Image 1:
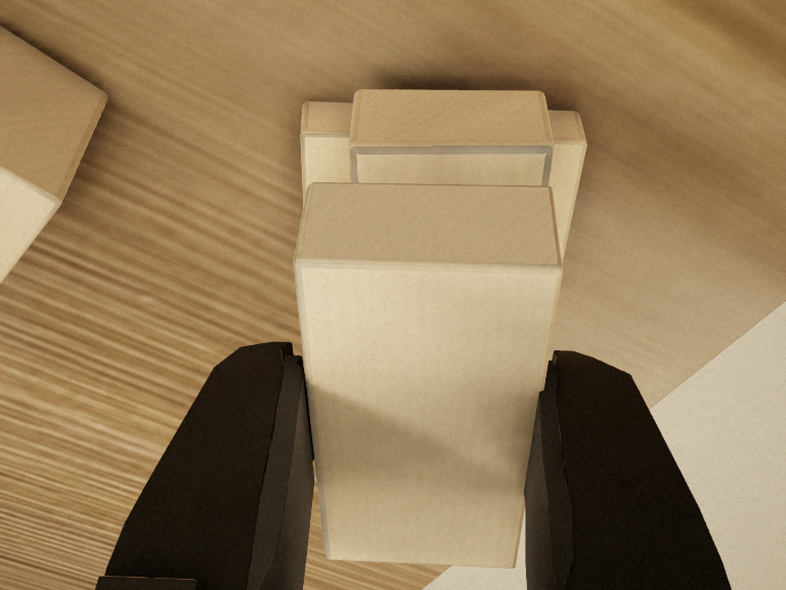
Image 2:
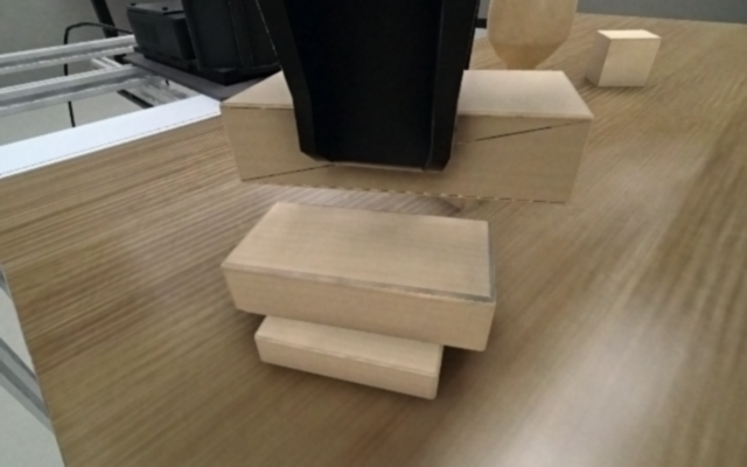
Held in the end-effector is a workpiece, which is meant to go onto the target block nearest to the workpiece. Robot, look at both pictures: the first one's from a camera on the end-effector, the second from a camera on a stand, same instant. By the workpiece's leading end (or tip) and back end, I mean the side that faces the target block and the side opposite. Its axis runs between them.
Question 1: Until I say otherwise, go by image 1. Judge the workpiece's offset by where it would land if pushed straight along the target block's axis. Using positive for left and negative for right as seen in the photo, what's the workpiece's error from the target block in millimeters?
+3.3 mm
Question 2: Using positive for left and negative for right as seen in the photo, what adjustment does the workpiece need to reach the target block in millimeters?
-3.3 mm
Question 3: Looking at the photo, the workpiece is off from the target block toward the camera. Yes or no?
Yes
